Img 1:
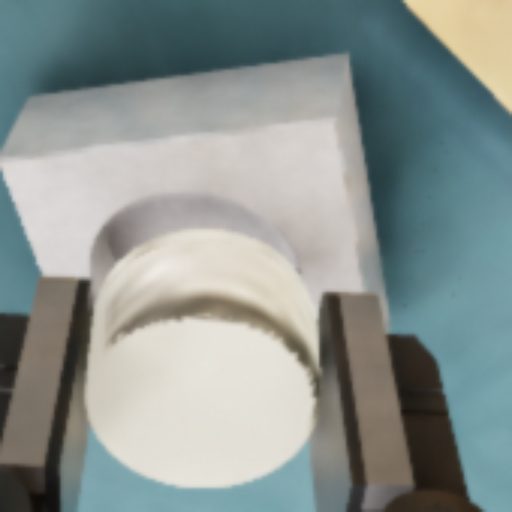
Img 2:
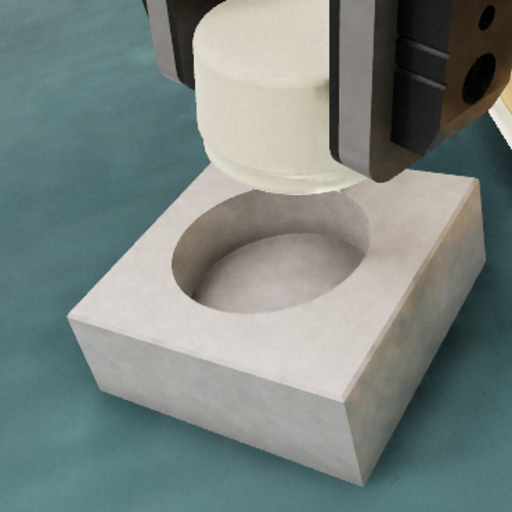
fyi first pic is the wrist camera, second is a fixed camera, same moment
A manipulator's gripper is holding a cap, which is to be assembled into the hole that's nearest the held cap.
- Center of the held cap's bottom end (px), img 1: (203, 319)
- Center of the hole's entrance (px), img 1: (194, 282)
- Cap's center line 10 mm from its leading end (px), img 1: (203, 364)
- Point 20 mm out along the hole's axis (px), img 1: (170, 369)
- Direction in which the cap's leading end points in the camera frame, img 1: [0.02, -0.65, 0.76]
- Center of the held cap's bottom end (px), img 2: (300, 135)
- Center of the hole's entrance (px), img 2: (268, 243)
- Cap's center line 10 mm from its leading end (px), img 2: (299, 79)
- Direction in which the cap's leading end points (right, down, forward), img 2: [0.12, 0.77, 0.63]
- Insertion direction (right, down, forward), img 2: [0.27, 0.79, 0.55]
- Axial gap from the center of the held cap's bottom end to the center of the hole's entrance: 0.0175 m
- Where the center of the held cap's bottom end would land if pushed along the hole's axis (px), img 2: (320, 224)
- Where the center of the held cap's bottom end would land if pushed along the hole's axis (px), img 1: (223, 243)
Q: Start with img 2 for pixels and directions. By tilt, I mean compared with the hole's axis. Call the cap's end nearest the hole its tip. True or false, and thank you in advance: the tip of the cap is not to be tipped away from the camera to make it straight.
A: True
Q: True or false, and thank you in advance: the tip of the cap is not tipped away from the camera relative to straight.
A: False
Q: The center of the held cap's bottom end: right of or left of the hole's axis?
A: Right
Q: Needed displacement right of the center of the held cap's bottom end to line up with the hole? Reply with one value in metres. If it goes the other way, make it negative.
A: -0.0089
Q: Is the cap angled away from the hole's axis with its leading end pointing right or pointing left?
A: Left
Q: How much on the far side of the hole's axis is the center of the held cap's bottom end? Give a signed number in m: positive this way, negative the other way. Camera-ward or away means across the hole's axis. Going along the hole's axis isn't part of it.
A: 0.0018
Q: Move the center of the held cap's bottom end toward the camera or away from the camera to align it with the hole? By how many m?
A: 0.0018 m toward
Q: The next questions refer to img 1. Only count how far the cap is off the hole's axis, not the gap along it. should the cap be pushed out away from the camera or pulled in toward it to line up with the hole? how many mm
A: pushed out away from the camera, 8.7 mm
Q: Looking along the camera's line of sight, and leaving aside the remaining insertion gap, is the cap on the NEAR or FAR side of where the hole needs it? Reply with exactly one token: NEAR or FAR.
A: NEAR
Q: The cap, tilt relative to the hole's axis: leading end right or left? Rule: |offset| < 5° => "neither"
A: Left
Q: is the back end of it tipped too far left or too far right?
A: right
